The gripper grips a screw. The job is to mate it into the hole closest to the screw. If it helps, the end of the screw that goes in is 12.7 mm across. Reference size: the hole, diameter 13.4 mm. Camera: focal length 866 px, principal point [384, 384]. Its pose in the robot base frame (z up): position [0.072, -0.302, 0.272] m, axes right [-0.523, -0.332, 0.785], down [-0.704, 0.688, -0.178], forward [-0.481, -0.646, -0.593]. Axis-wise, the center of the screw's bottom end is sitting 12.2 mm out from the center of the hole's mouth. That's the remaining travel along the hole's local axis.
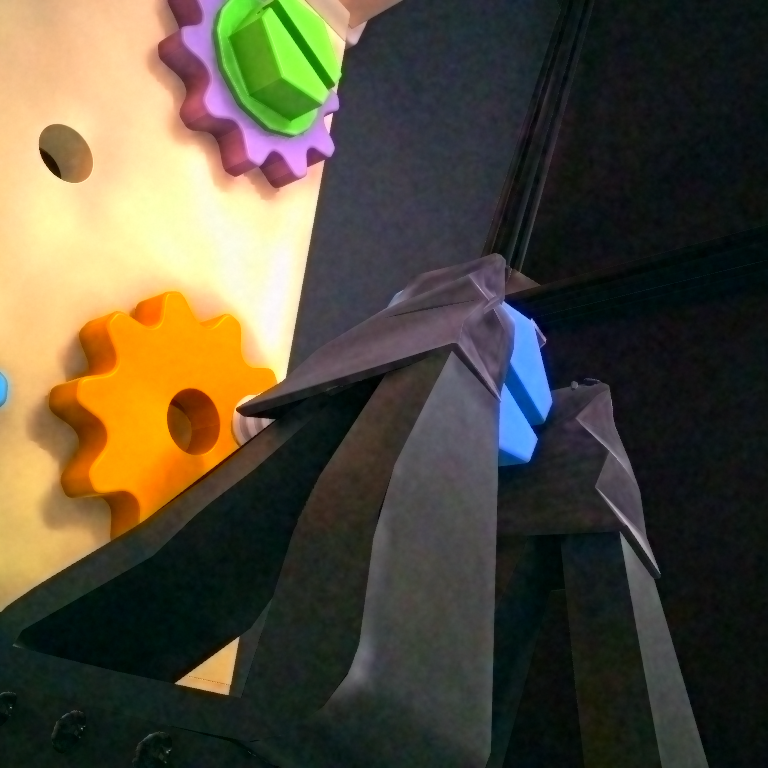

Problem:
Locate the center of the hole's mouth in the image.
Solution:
[194, 421]

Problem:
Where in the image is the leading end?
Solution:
[248, 422]

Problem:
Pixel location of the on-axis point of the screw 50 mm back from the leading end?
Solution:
[459, 381]

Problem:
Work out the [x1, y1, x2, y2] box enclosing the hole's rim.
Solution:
[167, 388, 220, 455]

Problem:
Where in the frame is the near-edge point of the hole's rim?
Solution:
[168, 427]

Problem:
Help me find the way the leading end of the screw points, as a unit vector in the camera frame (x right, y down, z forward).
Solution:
[-0.77, 0.16, 0.62]

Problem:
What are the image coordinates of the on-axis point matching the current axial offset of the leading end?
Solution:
[236, 412]

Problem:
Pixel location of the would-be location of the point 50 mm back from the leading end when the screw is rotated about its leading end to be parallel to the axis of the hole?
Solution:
[463, 376]

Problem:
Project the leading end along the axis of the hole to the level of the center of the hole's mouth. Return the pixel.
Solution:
[207, 432]

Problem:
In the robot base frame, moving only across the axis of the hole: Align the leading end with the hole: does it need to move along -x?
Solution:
No

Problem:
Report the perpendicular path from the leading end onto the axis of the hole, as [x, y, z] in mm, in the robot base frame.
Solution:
[3.7, 0.6, 0.0]

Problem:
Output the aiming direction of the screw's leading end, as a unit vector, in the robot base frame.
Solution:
[-0.01, -0.03, -1.00]

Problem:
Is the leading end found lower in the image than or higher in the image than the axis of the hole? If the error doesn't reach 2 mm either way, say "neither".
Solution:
Lower

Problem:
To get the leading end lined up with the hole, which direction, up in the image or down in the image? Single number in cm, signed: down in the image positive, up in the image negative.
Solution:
-0.3

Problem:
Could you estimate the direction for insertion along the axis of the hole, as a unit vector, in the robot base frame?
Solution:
[0.00, 0.00, -1.00]

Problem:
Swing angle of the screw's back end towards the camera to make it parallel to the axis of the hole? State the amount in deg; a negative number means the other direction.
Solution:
-1.7

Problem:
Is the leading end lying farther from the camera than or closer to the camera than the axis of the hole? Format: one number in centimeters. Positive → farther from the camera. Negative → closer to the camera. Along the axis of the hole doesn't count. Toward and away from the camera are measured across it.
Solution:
0.3

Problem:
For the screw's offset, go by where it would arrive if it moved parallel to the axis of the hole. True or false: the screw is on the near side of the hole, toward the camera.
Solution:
False

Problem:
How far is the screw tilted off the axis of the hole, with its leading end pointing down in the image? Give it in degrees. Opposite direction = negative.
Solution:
-0.9

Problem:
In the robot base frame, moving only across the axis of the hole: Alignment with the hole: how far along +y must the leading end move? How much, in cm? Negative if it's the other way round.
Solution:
0.1
